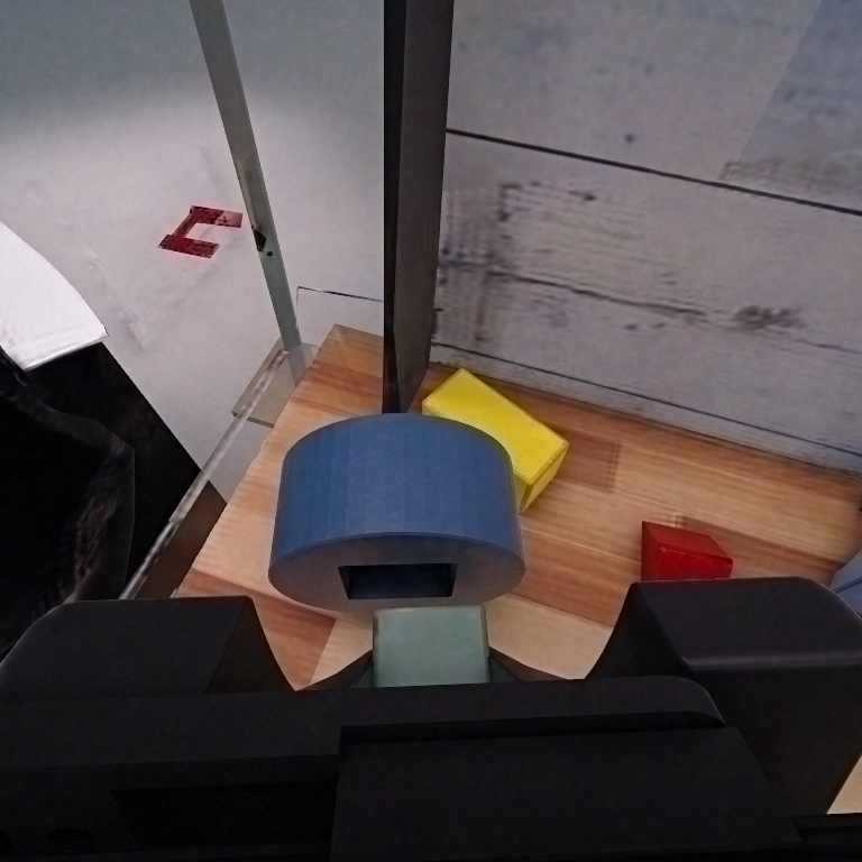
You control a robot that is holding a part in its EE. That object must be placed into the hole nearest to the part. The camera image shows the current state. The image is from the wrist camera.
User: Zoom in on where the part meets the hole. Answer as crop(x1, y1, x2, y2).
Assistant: crop(280, 490, 580, 790)
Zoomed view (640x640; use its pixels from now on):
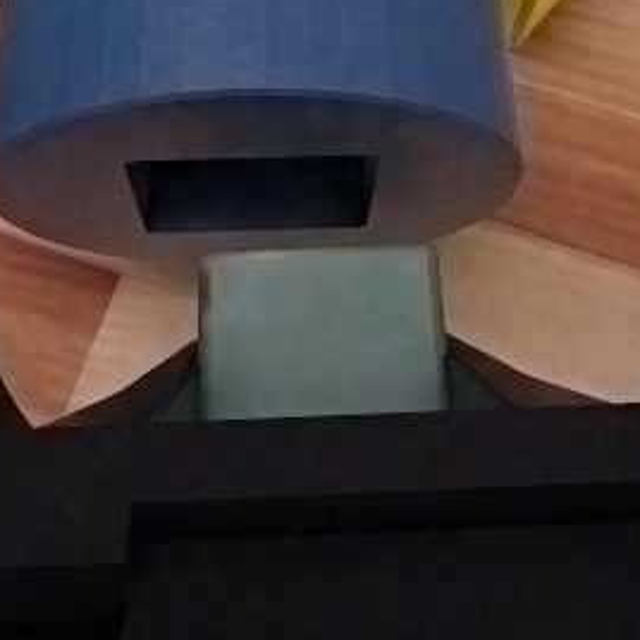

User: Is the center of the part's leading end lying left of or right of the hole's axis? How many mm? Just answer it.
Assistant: Right, 8.1 mm

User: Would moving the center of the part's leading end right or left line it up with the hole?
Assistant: Left

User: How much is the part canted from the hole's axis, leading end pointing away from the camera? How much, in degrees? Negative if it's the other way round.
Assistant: -5.0

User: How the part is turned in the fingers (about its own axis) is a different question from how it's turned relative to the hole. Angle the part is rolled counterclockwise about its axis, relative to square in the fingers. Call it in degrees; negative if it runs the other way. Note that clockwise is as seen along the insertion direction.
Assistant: -0.9

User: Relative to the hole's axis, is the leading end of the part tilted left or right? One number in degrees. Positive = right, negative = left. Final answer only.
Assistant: -0.5

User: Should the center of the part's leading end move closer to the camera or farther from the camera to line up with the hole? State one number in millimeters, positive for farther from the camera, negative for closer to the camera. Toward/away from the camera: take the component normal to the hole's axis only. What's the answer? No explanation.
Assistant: 1.9

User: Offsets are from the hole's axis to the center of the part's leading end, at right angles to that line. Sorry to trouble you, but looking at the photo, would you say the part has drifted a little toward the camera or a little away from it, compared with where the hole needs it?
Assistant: toward

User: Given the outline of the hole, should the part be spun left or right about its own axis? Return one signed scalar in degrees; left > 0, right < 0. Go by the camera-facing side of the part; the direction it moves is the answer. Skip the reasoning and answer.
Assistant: 0.1

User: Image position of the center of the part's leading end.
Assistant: (315, 264)

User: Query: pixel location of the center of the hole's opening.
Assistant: (254, 197)

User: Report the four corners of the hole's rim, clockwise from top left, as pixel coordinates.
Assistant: (120, 161), (381, 154), (366, 227), (147, 233)

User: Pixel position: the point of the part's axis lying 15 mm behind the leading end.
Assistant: (319, 387)

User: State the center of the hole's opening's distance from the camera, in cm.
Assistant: 16.6 cm

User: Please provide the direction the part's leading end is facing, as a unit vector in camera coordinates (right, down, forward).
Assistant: [-0.04, -0.88, 0.47]

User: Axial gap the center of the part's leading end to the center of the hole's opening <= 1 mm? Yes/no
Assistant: No

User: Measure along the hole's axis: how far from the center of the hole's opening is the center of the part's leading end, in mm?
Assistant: 9.9 mm

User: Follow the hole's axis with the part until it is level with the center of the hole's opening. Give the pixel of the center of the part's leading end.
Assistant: (312, 191)

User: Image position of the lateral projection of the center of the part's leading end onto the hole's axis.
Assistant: (254, 270)
